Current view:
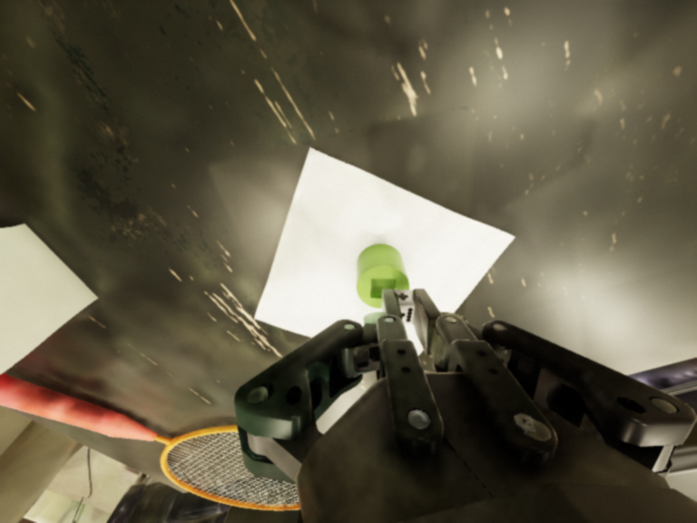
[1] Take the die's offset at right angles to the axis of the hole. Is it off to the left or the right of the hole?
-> right
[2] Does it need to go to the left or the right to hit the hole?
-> left
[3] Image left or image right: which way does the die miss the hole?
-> Image right
